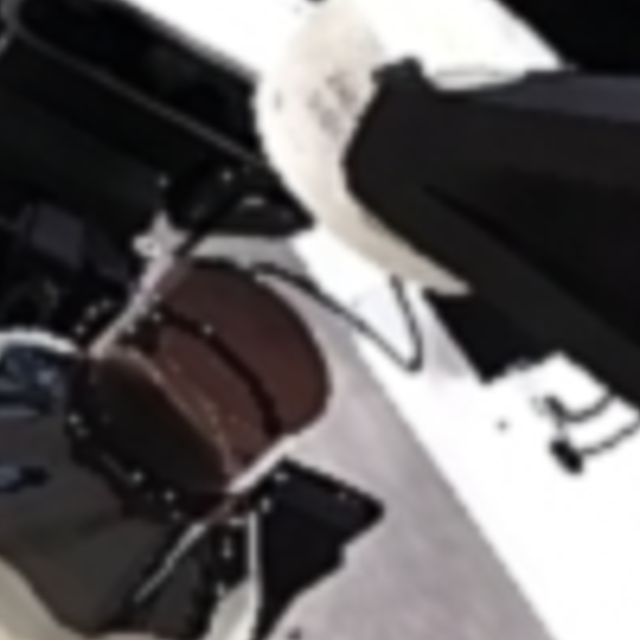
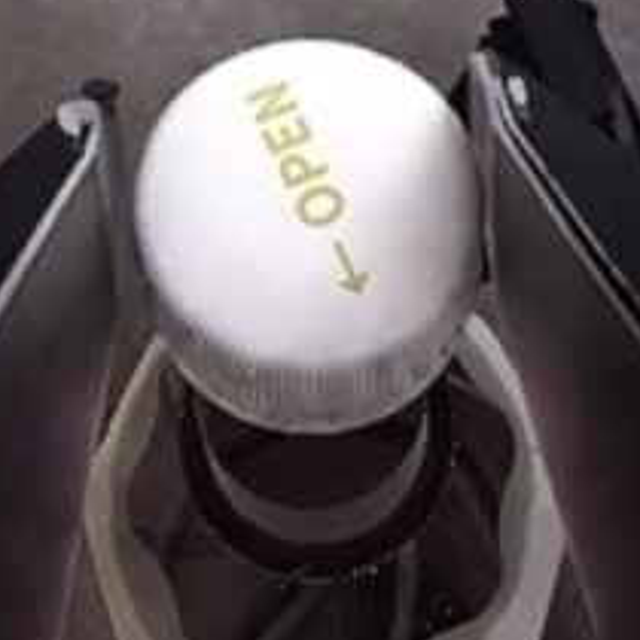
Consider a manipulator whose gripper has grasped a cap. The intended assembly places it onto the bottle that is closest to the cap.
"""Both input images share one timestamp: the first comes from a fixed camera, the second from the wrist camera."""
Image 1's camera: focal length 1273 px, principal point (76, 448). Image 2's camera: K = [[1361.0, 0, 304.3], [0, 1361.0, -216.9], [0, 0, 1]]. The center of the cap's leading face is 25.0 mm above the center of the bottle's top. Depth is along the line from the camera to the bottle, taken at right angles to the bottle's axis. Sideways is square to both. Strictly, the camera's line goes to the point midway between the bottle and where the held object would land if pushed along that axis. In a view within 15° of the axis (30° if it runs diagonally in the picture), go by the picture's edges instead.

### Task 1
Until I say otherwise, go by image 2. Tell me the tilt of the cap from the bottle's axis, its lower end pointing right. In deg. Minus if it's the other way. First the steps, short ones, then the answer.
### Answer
Lower end at (312, 262)
10 mm back along its center line: (308, 214)
If it were straight, that would be at (306, 215)
The difference has a component of 1.8 px right
At about 11.6 px/mm, that's 1.8 / 11.6 = 0.2 mm
Its upper end leans asin(0.2 / 10) = 1° that way, so its lower end points left
So: -1
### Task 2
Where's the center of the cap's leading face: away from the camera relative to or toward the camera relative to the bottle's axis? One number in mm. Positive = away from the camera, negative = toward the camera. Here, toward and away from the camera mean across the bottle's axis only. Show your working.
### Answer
Image 2: lower end at (312, 262), bottle at (310, 379)
Image 1: lower end at (378, 174), bottle at (245, 341)
Let g be the gap along the axis, d the offset away from image 2's camera, and s the offset to the right in image 2
s ≈ 1.6 mm
In image 2 it looks 9.7 mm out along the axis: 0.32 g + 0.95 d - 0.02 s = 9.7
In image 1 it looks 20.8 mm out along the axis: 0.81 g - 0.21 d + 0.55 s = 20.8
Solving: g = 25.1 mm, d = 1.8 mm
So: 1.8
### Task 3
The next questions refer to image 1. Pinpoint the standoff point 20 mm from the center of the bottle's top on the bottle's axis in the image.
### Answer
(359, 226)
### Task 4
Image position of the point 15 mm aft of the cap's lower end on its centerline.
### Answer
(485, 61)
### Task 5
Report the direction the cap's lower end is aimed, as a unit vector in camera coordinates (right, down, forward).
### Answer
[-0.48, 0.54, 0.69]
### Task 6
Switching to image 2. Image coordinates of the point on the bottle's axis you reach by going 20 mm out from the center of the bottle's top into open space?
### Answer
(300, 306)
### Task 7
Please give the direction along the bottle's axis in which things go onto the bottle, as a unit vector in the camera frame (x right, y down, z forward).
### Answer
[0.05, 0.67, 0.74]
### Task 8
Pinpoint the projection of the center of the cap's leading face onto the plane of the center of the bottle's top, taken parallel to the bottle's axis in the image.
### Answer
(323, 359)
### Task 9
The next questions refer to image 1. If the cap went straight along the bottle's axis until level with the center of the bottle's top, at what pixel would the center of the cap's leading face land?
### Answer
(233, 323)
